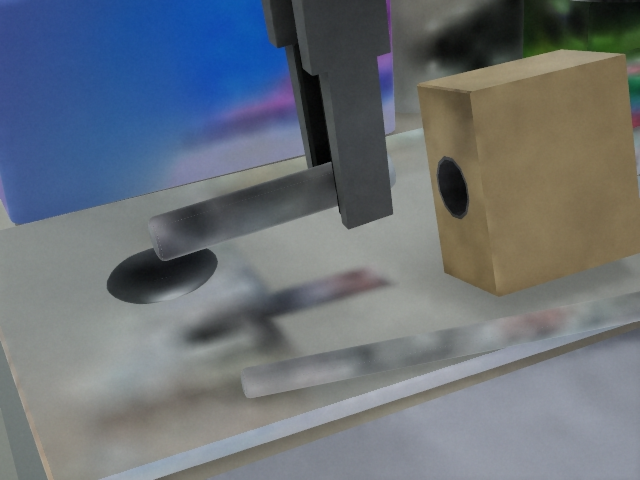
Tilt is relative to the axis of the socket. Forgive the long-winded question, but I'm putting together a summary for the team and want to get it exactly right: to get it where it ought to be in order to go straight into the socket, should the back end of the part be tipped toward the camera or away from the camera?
Toward

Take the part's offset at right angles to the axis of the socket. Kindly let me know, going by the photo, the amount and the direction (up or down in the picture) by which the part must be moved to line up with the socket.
Down, 10.2 mm

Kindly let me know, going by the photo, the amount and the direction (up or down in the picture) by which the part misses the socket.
Up, 10.2 mm

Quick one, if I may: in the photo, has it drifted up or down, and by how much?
Up, 10.2 mm

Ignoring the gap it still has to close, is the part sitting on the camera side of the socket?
Yes

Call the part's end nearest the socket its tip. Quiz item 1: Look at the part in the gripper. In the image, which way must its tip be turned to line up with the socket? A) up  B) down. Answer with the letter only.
B

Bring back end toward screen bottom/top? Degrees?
Toward screen top, 3°
